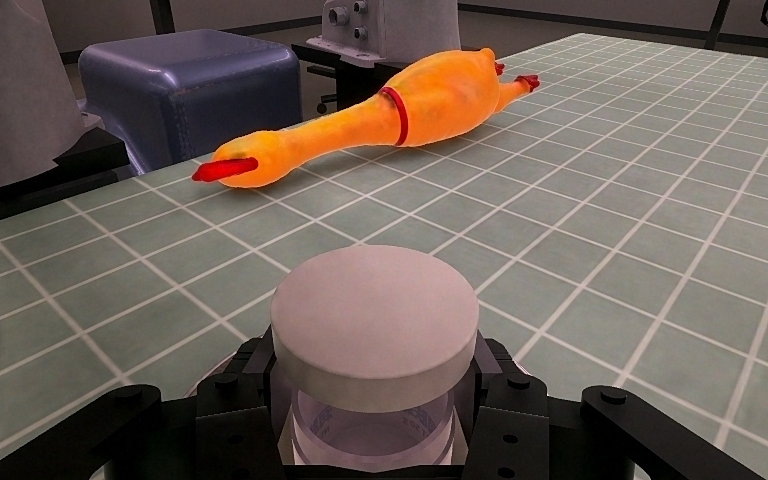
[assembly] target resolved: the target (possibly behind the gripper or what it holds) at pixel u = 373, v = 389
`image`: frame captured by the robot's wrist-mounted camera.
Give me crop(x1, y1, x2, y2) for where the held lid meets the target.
crop(190, 200, 470, 480)
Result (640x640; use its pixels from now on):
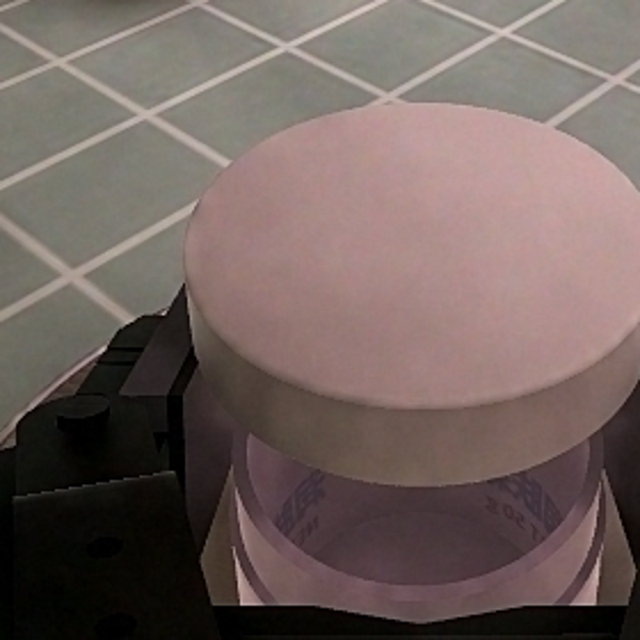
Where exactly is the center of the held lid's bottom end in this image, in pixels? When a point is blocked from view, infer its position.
(422, 303)
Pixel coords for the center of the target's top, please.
(418, 432)
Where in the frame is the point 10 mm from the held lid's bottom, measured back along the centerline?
(423, 236)
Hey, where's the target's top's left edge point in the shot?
(232, 431)
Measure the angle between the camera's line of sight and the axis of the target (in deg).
42
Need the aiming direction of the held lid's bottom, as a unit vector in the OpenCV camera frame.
[-0.02, 0.85, 0.52]
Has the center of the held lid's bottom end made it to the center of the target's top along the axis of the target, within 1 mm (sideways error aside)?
no
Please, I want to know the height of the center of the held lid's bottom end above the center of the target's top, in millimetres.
18.1
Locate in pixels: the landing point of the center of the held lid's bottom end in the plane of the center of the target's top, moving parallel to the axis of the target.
(421, 412)
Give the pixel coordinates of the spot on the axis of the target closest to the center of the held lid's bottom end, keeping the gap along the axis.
(419, 322)
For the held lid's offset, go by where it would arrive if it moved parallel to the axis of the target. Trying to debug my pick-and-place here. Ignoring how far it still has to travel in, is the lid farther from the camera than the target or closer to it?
Farther
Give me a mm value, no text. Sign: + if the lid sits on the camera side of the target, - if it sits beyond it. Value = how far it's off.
-3.2
